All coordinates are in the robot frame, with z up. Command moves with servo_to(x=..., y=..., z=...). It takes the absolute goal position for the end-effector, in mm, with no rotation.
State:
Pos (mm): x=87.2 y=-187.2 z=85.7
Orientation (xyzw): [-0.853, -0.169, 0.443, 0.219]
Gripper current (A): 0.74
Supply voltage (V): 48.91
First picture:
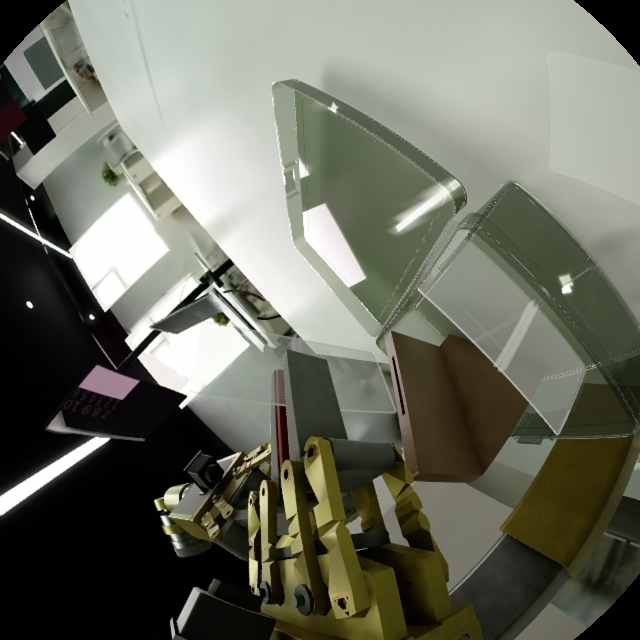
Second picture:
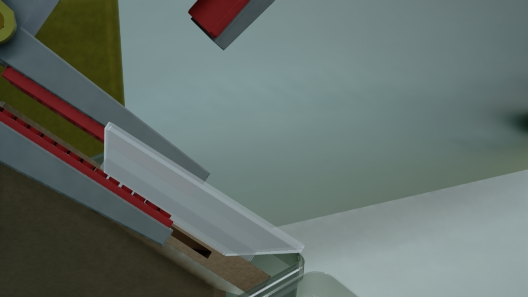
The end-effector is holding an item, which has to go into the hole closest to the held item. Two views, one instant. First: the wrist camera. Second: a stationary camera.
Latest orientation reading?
[-0.853, -0.169, 0.443, 0.219]
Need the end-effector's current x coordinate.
87.2 mm
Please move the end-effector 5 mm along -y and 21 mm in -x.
servo_to(x=66.2, y=-192.2, z=85.7)
